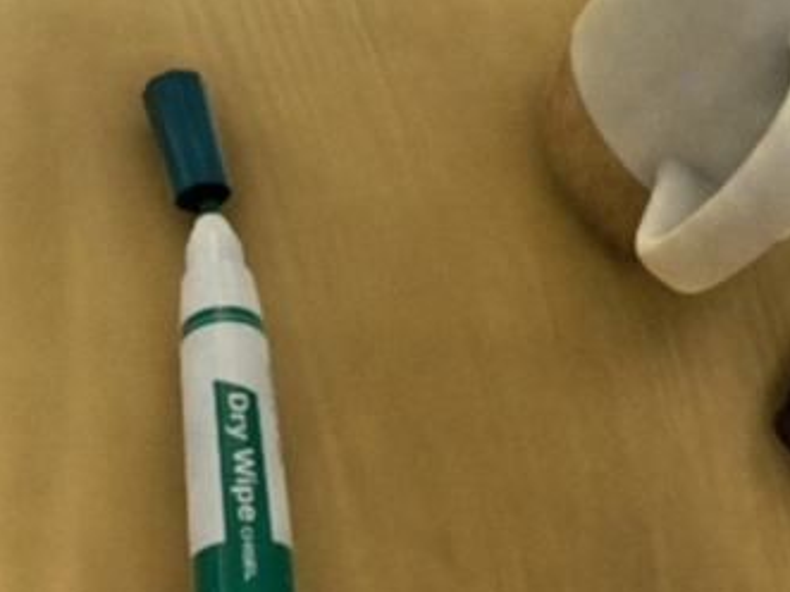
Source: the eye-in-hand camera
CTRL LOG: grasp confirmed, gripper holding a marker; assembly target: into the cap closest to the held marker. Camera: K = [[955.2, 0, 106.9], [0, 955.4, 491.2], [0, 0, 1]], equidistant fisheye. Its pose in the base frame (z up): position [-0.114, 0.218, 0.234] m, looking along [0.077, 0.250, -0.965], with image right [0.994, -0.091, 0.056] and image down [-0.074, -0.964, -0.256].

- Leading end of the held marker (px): [208, 202]
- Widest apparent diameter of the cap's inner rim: 53 px
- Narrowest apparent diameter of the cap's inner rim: 27 px
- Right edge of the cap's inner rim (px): [229, 191]
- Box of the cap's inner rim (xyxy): [176, 182, 228, 211]
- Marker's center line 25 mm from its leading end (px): [216, 285]
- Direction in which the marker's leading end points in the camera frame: [-0.01, -0.90, 0.45]
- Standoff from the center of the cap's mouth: 7.4 mm
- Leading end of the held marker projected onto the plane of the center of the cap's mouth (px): [201, 176]
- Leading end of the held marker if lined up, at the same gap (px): [209, 222]
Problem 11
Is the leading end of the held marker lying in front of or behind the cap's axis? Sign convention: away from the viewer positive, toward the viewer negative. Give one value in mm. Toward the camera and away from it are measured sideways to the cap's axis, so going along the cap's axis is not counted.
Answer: -9.8
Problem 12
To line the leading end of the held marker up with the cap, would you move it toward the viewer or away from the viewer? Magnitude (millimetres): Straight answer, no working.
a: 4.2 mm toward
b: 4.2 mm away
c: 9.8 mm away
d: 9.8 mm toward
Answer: c
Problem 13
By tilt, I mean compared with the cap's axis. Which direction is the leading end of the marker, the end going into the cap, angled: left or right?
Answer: right
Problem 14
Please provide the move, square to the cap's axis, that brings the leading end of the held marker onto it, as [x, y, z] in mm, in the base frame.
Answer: [1.9, 0.1, -9.6]
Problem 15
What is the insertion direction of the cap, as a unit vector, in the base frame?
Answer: [-0.08, 1.00, -0.01]
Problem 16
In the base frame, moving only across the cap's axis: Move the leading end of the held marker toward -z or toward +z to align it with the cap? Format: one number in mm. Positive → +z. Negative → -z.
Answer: -9.6
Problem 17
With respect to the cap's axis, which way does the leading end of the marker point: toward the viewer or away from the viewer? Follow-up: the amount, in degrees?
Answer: 13 degrees away
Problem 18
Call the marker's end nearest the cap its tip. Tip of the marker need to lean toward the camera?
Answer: Yes
